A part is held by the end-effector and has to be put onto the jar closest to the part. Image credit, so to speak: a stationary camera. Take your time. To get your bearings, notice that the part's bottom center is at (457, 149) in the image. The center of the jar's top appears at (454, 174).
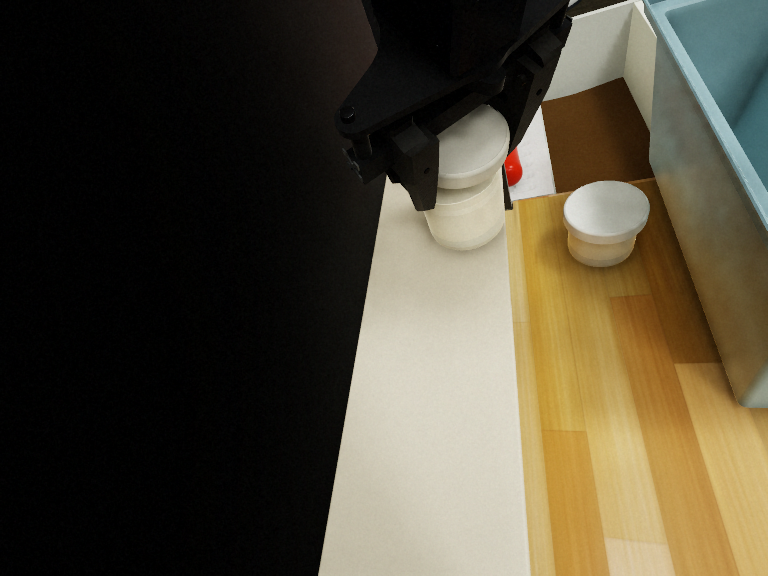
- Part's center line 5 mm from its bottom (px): (456, 141)
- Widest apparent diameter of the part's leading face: 100 px
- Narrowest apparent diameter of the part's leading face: 75 px
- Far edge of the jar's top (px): (449, 149)
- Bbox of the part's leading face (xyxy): [408, 113, 508, 189]
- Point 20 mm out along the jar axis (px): (446, 138)
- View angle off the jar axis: 51.2 deg
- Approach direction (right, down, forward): [0.33, 0.55, 0.76]
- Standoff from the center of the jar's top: 1.1 cm
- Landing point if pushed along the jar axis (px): (461, 168)

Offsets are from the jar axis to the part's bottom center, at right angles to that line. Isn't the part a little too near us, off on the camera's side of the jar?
No

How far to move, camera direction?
3 mm toward the camera.

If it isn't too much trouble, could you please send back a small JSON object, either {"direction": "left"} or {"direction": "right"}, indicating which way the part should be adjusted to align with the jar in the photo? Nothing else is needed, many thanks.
{"direction": "left"}

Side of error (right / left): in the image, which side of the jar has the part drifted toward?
Right

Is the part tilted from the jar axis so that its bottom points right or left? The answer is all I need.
Left

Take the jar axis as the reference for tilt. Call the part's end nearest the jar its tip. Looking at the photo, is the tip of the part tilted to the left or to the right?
To the left.

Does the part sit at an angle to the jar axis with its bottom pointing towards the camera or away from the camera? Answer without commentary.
Away

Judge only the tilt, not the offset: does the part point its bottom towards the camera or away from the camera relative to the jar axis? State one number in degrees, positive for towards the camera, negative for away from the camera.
-11.5
